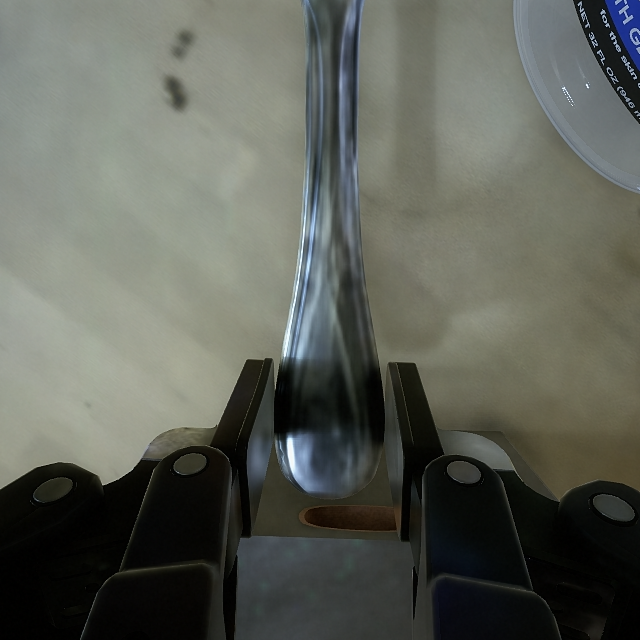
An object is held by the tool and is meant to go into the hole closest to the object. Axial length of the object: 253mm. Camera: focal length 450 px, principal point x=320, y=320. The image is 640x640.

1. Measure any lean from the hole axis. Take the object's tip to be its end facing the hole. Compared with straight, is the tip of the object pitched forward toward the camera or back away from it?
The tip is pitched forward toward the camera.
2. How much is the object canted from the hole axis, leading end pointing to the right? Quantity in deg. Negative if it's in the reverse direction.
-1
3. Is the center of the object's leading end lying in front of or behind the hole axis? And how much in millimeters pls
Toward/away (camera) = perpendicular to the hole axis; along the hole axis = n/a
2.0 mm in front
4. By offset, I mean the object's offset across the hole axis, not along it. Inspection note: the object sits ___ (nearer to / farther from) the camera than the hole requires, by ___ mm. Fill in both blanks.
Nearer to, 2.0 mm
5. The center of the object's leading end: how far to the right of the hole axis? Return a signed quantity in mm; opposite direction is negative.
-9.8
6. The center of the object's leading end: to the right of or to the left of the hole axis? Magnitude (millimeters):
9.8 mm left
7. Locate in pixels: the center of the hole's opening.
x=364, y=517
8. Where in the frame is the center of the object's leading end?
x=327, y=497
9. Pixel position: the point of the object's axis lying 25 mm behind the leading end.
x=329, y=404
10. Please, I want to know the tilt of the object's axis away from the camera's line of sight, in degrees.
61
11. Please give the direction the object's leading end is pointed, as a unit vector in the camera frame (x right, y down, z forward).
[-0.01, 0.99, 0.13]
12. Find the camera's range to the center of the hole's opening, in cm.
13.1 cm
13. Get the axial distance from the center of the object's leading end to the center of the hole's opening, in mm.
6.6
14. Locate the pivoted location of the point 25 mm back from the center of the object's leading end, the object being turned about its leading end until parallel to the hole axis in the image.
x=327, y=406
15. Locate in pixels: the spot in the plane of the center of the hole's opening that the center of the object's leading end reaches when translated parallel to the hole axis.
x=327, y=521
